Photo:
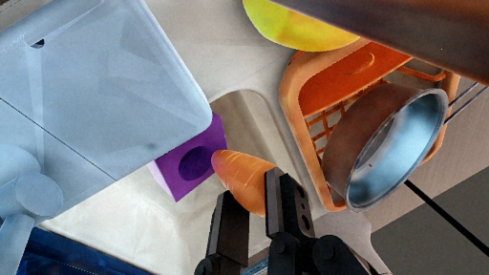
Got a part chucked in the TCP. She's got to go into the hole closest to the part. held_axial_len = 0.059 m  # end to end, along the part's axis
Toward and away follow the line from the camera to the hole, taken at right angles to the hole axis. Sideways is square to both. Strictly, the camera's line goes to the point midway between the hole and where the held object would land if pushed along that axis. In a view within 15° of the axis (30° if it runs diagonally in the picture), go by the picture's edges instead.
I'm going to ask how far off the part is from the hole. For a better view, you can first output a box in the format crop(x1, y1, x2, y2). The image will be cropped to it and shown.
crop(150, 100, 280, 230)
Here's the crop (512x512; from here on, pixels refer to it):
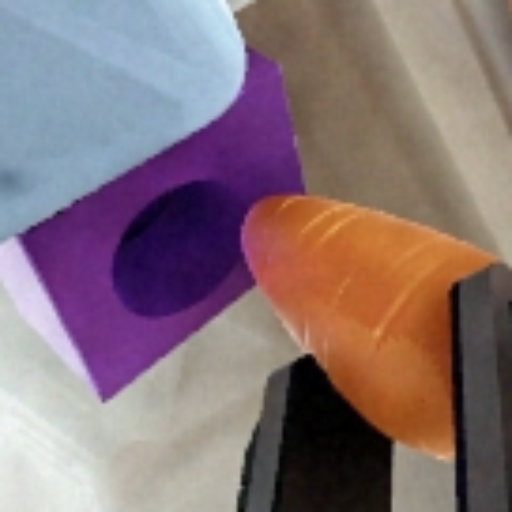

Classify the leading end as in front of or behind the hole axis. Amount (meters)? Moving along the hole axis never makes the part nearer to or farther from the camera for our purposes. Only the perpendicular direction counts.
0.0084 m behind

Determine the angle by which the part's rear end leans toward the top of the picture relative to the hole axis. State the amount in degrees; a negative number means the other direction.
2

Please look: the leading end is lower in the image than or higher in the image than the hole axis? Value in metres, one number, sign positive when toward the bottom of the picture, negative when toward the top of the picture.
-0.0111

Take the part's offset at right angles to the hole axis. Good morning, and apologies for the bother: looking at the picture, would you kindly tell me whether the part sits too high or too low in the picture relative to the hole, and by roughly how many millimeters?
Too high, by 11.1 mm

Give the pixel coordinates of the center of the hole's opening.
(184, 248)

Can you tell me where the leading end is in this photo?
(252, 217)

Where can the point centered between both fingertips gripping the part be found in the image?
(419, 385)

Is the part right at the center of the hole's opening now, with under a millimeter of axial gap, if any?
Yes

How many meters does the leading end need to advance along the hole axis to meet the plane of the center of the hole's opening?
0.0003 m

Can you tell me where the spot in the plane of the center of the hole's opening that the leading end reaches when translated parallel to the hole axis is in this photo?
(251, 216)
